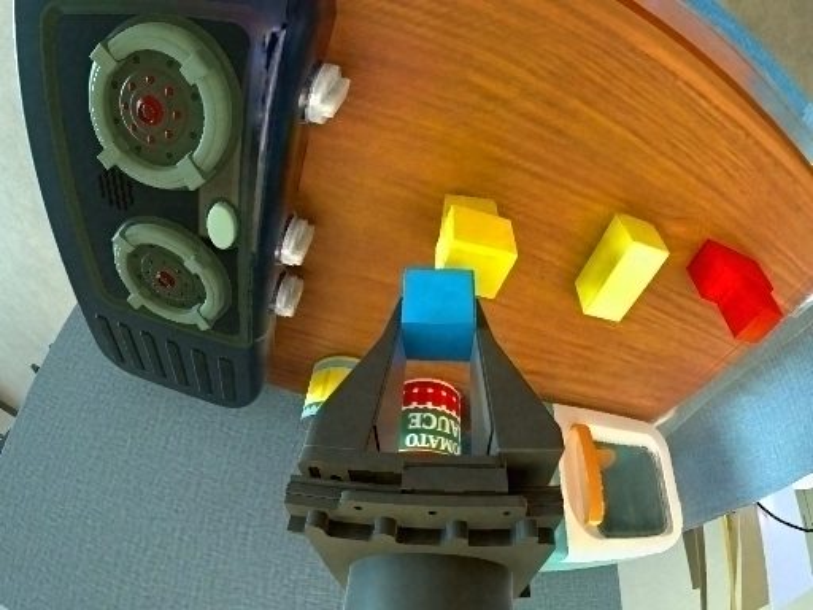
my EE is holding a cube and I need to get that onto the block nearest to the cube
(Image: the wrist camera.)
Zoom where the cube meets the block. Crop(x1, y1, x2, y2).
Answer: crop(380, 160, 620, 400)
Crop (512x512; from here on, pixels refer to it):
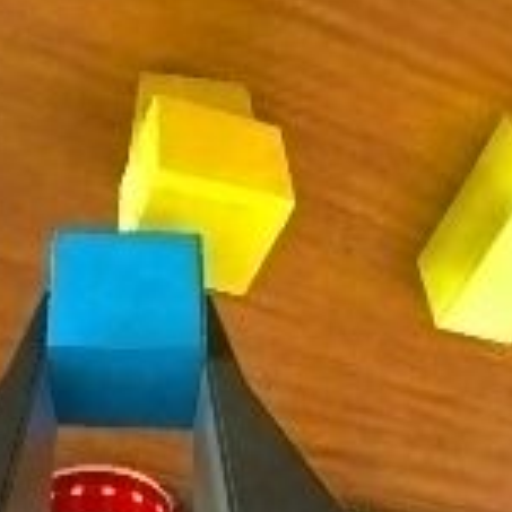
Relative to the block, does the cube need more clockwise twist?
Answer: Yes.
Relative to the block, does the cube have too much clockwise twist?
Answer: No.
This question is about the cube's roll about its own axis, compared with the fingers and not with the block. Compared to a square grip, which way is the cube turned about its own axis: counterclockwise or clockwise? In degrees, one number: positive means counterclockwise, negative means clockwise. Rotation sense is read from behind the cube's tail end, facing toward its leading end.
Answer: -1
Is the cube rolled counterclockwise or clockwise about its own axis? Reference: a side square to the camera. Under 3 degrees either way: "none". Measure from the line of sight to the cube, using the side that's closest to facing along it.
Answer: none
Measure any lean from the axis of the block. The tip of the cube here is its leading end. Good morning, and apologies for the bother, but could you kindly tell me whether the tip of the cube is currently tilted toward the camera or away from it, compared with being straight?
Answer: Toward
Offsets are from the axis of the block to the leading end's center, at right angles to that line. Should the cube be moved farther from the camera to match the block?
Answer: No
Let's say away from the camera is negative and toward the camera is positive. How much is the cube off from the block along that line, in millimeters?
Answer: -4.9 mm
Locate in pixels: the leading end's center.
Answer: (127, 275)
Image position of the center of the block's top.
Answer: (203, 236)
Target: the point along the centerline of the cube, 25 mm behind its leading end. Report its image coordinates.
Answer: (124, 373)
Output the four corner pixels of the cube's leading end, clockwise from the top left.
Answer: (54, 227), (202, 230), (192, 318), (60, 314)
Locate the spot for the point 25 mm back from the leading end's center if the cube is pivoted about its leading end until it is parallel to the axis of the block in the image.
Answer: (123, 365)
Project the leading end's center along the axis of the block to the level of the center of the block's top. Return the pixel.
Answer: (128, 253)
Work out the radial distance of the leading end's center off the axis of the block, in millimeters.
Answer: 17.0 mm
